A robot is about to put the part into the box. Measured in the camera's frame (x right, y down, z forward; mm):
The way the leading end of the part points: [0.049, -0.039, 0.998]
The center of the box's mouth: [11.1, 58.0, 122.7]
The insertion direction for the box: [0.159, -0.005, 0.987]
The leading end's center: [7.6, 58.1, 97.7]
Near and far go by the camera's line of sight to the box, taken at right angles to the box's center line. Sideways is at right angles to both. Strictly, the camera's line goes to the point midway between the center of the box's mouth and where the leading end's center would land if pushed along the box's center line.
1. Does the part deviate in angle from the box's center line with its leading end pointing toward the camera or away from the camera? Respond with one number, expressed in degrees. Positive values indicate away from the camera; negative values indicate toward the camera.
-1

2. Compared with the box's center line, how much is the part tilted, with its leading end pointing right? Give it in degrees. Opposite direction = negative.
-7

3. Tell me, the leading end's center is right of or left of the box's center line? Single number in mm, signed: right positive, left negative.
+0.5
